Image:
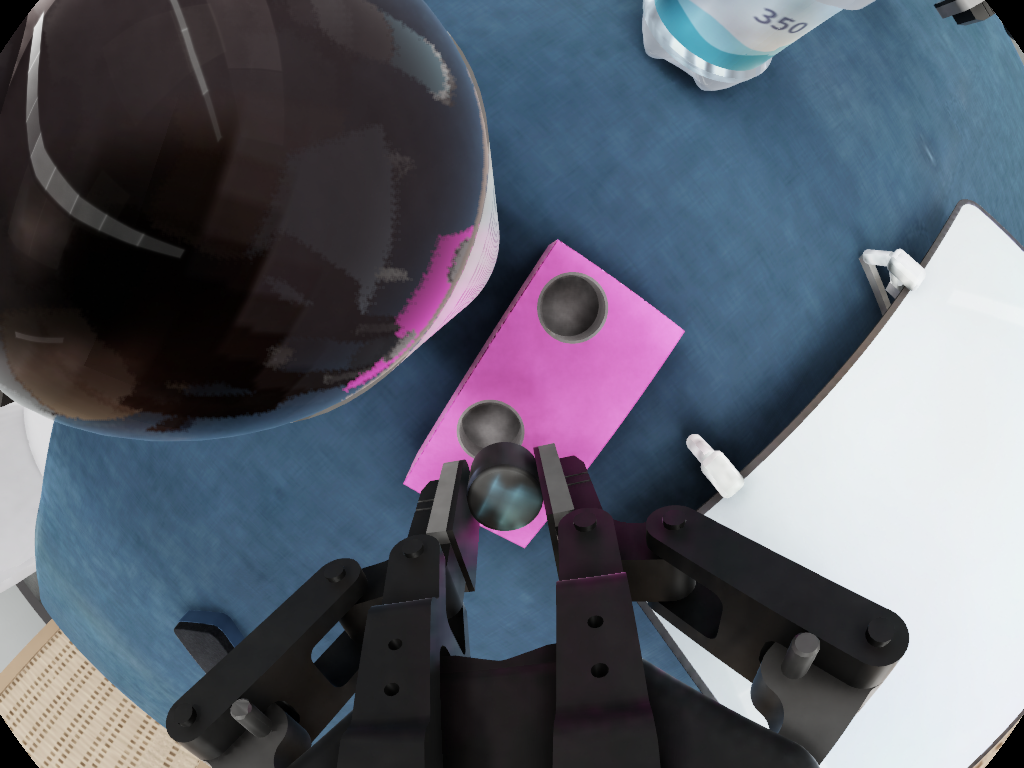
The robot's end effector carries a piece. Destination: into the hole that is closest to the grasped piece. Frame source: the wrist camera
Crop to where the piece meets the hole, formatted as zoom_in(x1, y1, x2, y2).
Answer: zoom_in(430, 360, 600, 530)
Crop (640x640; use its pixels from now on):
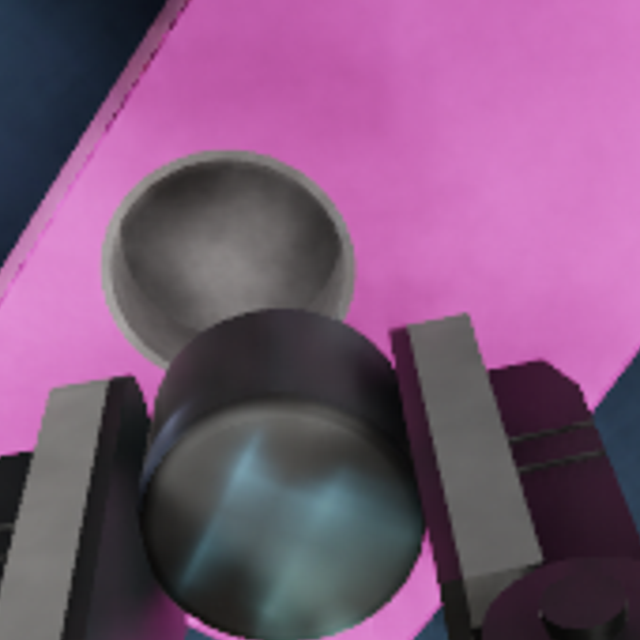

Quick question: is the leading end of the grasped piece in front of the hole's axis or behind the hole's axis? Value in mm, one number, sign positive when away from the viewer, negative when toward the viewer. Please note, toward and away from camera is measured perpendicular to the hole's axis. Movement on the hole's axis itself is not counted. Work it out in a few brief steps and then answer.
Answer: Leading end at [281, 426], hole at [227, 272]
Gap along the axis ≈ 21.8 mm
Pushed straight in, it lands at [280, 326]
Its miss has a component of 52.6 px away from the viewer
Scale that way ≈ 9.34 px/mm
Offset = 52.6 / 9.34 = 5.6 mm
Final answer: 5.6

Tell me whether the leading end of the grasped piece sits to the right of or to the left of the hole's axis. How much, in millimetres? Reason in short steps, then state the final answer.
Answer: Leading end at [281, 426], hole at [227, 272]
Gap along the axis ≈ 21.8 mm
Pushed straight in, it lands at [280, 326]
Its miss has a component of 55.2 px to the right
Scale that way ≈ 10.13 px/mm
Offset = 55.2 / 10.13 = 5.4 mm
Final answer: Right, 5.4 mm

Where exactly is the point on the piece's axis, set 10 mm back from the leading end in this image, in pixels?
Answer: [281, 481]

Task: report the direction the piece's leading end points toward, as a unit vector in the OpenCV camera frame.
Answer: [-0.02, -0.25, 0.97]

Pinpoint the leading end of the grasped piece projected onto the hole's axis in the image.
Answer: [220, 365]
